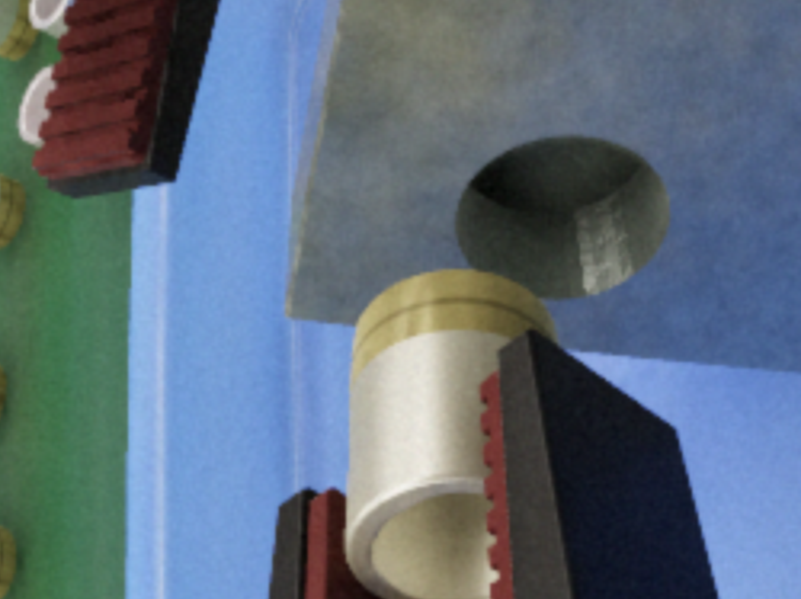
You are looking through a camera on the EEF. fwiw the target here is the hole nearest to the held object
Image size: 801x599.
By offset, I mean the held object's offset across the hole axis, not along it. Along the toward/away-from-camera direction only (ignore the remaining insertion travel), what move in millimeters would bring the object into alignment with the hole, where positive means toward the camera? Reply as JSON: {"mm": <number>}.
{"mm": -7}

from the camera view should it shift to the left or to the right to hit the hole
to the right

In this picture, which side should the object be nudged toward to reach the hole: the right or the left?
It should be nudged toward the right.
